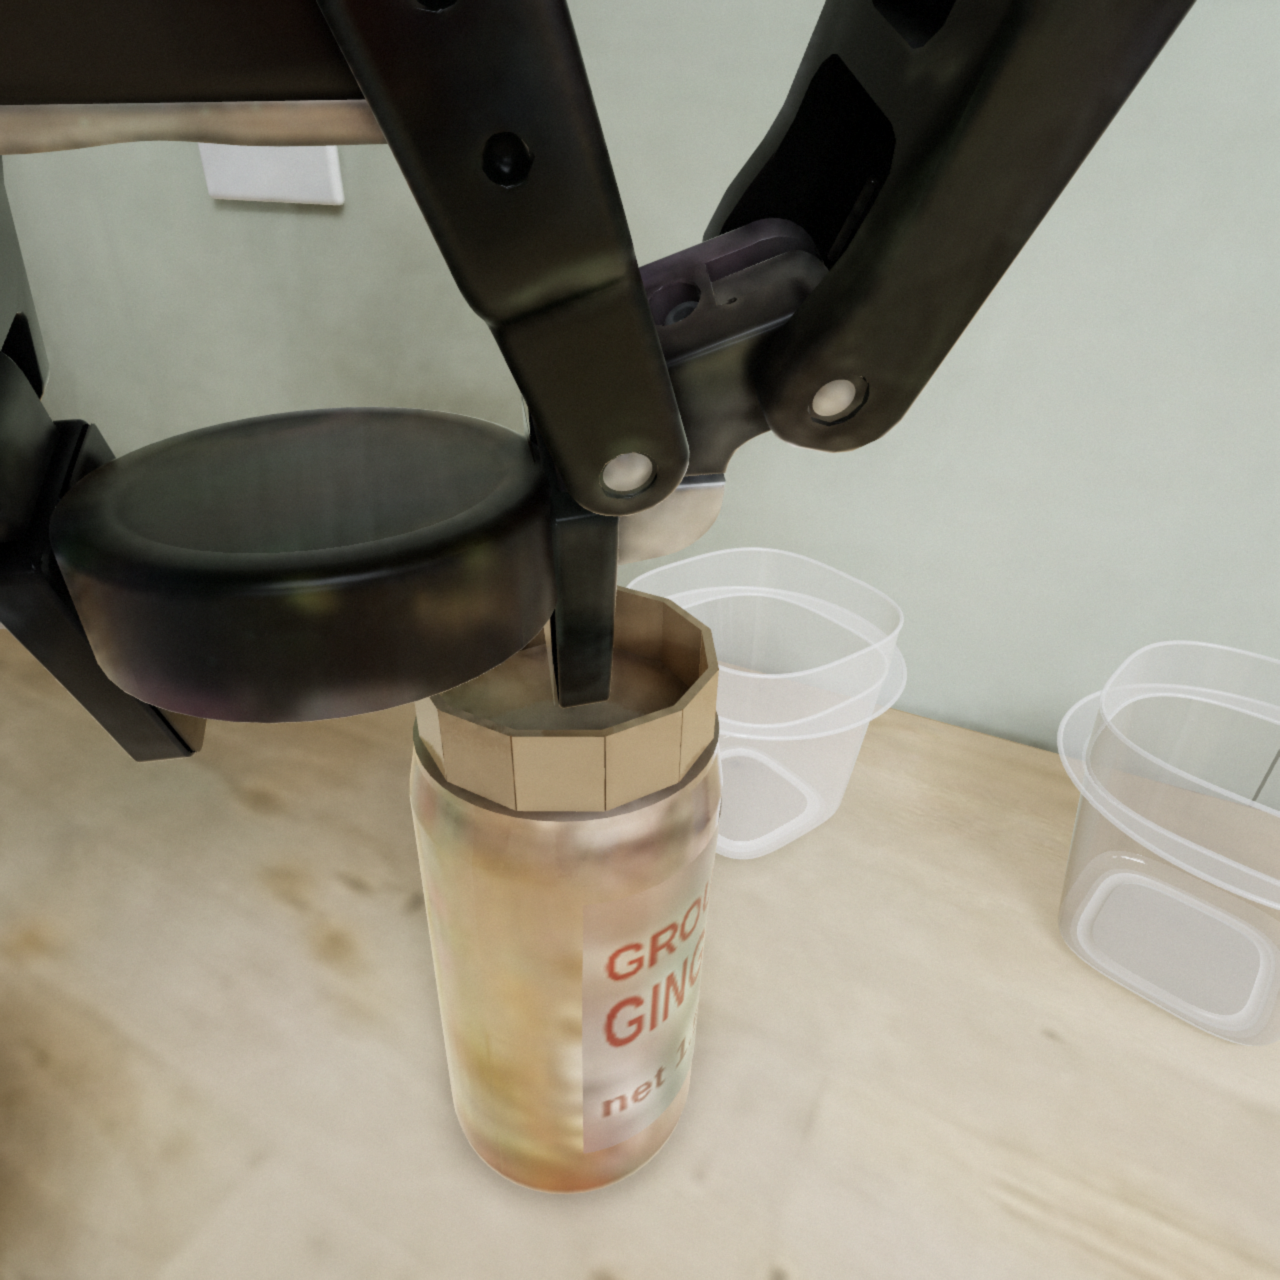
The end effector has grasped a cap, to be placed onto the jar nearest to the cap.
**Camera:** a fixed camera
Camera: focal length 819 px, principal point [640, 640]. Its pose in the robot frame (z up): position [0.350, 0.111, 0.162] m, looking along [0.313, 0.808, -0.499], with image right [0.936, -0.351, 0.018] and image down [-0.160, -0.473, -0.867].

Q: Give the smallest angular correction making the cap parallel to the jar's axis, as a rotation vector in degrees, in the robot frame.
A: [-1, 1, 0]
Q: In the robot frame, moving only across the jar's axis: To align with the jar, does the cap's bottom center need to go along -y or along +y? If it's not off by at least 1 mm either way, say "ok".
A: +y
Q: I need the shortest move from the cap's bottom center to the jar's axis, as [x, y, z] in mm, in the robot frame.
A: [27.4, 7.3, 0.0]
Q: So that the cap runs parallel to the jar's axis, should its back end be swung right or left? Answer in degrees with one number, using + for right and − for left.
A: 1
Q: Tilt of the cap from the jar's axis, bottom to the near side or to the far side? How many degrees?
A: Far side, 1 degree
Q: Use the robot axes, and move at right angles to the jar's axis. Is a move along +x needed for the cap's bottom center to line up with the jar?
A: Yes
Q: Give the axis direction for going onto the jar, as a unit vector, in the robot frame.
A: [0.00, 0.00, -1.00]
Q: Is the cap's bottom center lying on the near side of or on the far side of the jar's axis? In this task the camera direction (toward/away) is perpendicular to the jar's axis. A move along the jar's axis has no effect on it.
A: Near side
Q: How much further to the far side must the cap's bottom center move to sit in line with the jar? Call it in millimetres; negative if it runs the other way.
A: 11
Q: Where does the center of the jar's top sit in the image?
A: [566, 648]
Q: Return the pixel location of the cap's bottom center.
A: [343, 598]
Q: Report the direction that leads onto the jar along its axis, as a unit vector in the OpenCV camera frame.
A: [-0.02, 0.87, 0.50]
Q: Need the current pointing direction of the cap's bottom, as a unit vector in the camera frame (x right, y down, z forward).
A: [-0.01, 0.86, 0.51]
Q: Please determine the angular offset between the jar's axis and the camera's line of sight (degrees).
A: 59 degrees
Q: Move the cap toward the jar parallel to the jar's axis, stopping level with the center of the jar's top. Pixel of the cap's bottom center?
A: [365, 714]
